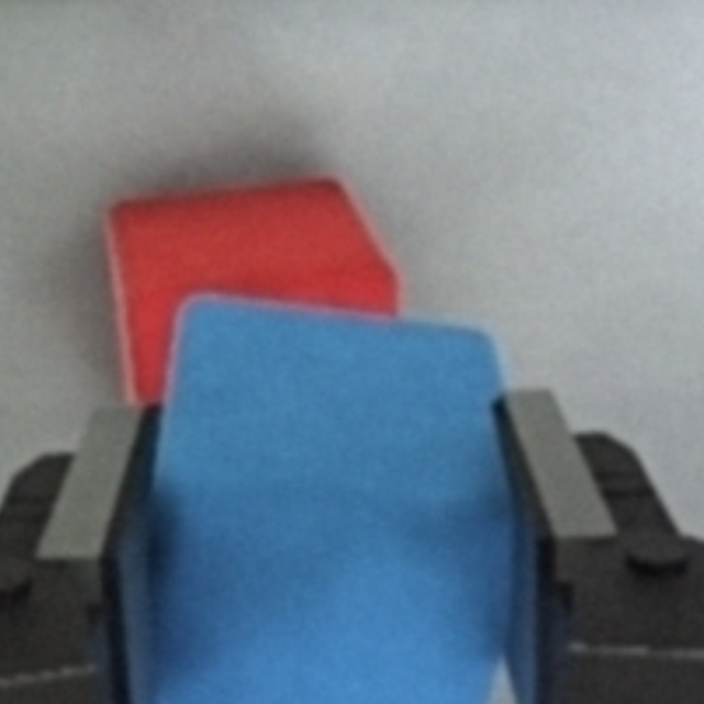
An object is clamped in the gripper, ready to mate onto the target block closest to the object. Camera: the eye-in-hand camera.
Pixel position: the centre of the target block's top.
(275, 420)
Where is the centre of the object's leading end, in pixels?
(316, 451)
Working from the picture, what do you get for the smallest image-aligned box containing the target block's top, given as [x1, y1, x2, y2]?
[129, 273, 403, 560]
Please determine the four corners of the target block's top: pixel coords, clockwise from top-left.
(129, 306), (399, 273), (403, 520), (157, 560)
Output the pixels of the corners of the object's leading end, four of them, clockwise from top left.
(184, 285), (496, 324), (433, 598), (150, 569)
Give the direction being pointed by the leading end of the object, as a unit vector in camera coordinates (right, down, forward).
[-0.05, -0.47, 0.88]
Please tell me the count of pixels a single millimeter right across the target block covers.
7.5
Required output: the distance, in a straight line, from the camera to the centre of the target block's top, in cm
20.5 cm
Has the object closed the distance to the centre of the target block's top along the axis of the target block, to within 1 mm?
No
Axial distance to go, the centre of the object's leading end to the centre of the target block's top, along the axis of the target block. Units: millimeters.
30.8 mm
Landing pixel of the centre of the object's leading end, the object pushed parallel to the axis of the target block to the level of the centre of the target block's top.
(270, 330)
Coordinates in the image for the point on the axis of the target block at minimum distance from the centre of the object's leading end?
(321, 550)
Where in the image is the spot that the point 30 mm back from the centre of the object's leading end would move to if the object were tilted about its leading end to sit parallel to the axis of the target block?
(379, 612)
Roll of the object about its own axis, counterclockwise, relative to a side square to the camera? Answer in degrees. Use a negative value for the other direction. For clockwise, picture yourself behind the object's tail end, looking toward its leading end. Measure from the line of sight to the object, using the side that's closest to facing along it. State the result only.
-10
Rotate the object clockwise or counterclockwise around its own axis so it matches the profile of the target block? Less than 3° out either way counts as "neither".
Counterclockwise
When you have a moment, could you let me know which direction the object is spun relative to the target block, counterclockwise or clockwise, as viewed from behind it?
Clockwise
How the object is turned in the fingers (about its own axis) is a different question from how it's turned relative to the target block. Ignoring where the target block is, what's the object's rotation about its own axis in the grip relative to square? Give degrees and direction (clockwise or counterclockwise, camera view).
10° clockwise
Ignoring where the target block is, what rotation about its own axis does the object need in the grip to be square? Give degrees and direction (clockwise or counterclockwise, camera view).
10° counterclockwise
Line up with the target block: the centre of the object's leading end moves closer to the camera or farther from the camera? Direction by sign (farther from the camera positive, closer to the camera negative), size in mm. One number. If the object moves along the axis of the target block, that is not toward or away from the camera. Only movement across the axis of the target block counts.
13.1
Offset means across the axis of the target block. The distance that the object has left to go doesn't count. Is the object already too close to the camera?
Yes
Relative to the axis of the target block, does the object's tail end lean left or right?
Left
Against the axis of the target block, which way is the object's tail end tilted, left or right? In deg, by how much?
Left, 11°
